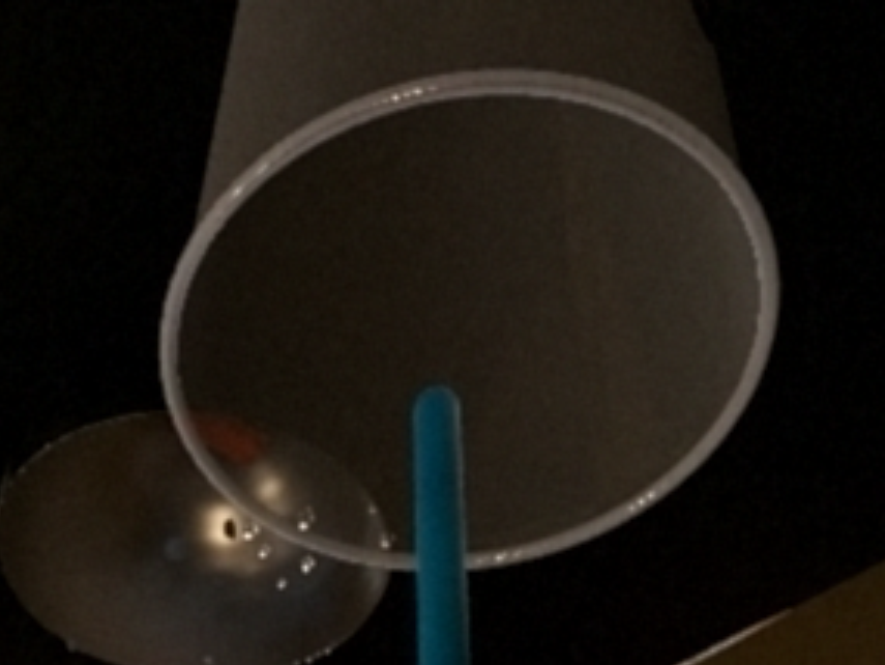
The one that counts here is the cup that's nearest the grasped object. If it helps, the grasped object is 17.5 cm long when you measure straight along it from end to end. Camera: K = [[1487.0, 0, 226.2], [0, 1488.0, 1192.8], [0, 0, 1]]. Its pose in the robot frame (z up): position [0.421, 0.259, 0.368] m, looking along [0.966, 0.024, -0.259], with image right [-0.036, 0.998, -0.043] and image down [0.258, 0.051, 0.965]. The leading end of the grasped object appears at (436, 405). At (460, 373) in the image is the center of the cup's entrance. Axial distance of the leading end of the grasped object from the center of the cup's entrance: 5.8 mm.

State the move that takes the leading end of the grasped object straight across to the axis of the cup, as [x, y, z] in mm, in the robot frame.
[-0.7, 3.7, 0.0]

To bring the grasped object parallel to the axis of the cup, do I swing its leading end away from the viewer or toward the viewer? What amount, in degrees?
toward, 12°

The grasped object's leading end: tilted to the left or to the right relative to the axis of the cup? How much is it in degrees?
left, 1°

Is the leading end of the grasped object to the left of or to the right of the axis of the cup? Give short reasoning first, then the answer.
Leading end at (436, 405), cup at (460, 373)
Gap along the axis ≈ 5.8 mm
Pushed straight in, it lands at (436, 375)
Its miss has a component of 23.5 px to the left
Scale that way ≈ 6.21 px/mm
Offset = 23.5 / 6.21 = 3.8 mm
Final answer: left

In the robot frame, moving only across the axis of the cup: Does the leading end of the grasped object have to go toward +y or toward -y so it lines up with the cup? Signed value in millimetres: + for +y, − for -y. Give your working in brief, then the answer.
Move to the right ≈ 3.8 mm, along [-0.17, 0.98, 0.00]
Move away from the viewer ≈ -0.1 mm, along [0.98, 0.17, 0.00]
y: 3.8 × 0.98 + -0.1 × 0.17 = 3.7 mm
Final answer: 3.7

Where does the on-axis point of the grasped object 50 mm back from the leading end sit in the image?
(443, 624)

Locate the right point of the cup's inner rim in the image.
(758, 351)

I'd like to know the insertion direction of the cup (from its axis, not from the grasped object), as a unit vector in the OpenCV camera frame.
[0.04, -0.96, 0.26]
